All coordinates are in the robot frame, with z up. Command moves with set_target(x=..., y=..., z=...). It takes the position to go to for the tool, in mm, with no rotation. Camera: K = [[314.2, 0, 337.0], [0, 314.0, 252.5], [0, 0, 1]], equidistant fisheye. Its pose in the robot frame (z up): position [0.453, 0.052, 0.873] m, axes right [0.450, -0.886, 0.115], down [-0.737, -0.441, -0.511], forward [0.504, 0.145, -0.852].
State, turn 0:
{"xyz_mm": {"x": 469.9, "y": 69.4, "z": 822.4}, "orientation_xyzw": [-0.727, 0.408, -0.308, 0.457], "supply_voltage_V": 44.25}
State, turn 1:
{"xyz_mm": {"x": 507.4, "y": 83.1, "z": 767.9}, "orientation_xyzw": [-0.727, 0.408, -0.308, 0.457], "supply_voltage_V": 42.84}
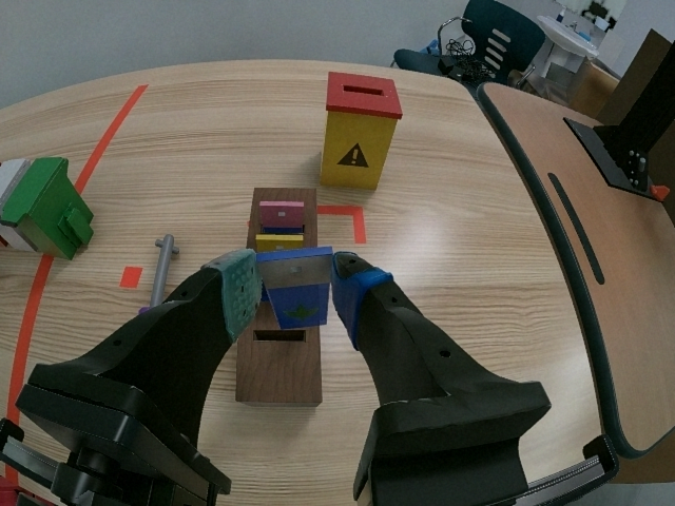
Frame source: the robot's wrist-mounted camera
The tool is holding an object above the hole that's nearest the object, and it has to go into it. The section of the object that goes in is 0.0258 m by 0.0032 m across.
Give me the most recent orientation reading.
[-0.727, 0.408, -0.308, 0.457]
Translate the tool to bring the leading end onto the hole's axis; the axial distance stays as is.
set_target(x=495.7, y=92.1, z=767.9)
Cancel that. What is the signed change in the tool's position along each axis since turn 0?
{"x": 37.5, "y": 13.7, "z": -54.5}
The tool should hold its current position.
set_target(x=507.4, y=83.1, z=767.9)
